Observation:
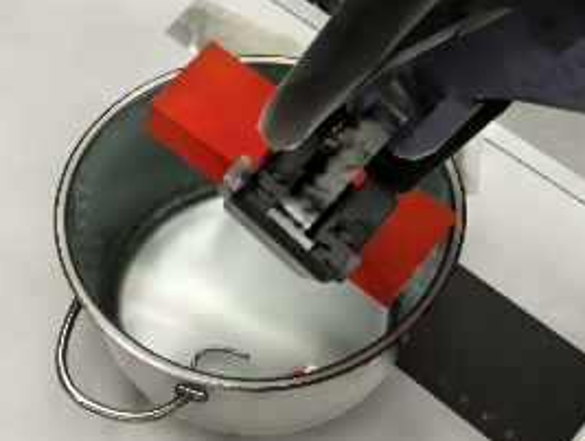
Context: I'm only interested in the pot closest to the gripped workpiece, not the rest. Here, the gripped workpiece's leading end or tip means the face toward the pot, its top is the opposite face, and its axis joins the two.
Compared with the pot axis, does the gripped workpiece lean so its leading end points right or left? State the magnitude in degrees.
left, 9 deg
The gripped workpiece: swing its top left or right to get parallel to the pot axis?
left
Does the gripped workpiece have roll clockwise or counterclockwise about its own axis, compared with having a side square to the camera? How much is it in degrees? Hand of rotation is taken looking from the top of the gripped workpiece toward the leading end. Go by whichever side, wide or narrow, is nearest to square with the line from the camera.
clockwise, 15 deg
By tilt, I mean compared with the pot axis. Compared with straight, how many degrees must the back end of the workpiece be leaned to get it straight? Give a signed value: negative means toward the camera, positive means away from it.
+6°
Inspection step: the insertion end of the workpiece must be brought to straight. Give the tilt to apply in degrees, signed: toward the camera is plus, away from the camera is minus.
6°
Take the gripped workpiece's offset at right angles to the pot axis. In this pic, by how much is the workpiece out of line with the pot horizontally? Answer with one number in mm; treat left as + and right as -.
-8.7 mm
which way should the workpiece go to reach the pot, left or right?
left
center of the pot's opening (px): [260, 208]
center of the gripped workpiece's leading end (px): [292, 184]
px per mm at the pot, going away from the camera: 2.7
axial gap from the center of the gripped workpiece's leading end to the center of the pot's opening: 10.5 mm
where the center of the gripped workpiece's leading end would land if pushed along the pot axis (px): [289, 206]
